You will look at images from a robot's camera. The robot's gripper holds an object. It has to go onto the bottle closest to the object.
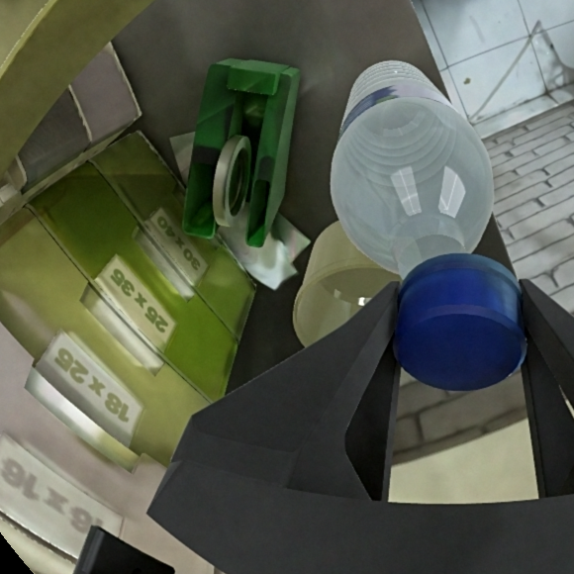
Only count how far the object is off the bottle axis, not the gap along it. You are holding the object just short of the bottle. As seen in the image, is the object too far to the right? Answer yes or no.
Yes
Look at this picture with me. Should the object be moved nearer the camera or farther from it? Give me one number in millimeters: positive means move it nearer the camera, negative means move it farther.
-9 mm
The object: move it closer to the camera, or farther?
Farther
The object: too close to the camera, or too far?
Too close
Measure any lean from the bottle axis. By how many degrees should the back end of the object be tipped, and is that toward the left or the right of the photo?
13°, toward the right.
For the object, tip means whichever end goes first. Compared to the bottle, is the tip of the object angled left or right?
Right.
